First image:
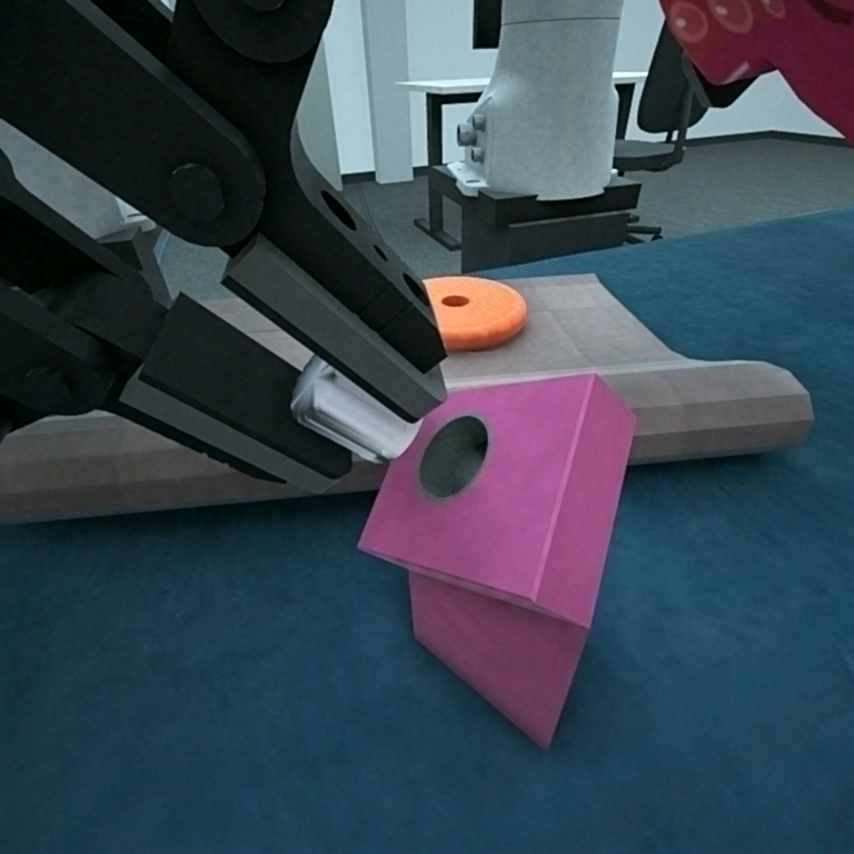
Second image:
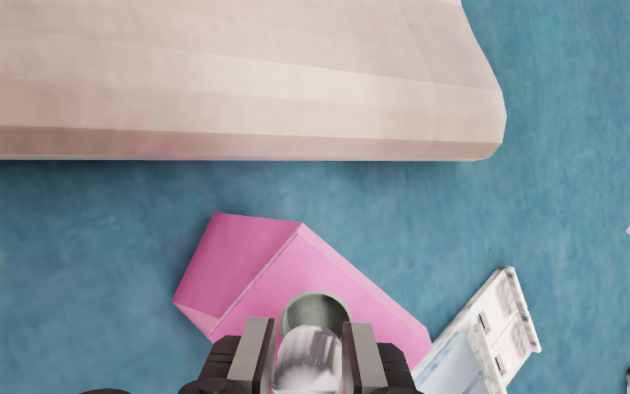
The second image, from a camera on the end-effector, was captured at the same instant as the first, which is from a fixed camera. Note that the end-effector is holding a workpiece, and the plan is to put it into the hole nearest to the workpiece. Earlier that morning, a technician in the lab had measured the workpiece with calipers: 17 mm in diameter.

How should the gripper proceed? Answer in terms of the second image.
Tilt the workpiece's rear end 4° toward the viewer, pivoting on its leading end. Move the workpiece 2 mm toward the viewer. Then guide it straight in.

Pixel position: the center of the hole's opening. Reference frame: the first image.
(452, 455)

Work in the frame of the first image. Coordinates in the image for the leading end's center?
(393, 422)

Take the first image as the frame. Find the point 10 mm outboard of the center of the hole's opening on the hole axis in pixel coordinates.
(419, 434)

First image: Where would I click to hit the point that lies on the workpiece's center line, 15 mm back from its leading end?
(328, 386)

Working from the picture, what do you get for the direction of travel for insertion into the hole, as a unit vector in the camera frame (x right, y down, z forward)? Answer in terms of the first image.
[0.69, 0.47, 0.55]

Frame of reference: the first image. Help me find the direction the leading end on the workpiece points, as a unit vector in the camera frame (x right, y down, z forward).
[0.70, 0.41, 0.59]

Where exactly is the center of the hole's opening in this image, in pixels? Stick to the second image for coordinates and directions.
(316, 326)

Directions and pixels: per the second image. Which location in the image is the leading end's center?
(312, 355)

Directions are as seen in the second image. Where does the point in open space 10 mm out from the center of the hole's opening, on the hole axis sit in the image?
(314, 339)

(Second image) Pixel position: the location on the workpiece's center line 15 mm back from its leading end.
(306, 383)

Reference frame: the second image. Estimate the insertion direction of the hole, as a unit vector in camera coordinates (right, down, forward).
[0.06, -0.13, 0.99]

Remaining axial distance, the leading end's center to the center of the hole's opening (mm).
17 mm

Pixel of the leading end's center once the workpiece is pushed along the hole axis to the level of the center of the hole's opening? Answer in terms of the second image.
(316, 331)

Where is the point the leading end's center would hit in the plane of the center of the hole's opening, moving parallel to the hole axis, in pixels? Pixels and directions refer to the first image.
(453, 461)

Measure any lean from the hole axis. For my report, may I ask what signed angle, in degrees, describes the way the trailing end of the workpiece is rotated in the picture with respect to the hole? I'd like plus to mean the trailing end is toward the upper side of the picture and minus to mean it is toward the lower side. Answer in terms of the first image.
-3°

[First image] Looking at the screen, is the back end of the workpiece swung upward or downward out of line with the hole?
downward
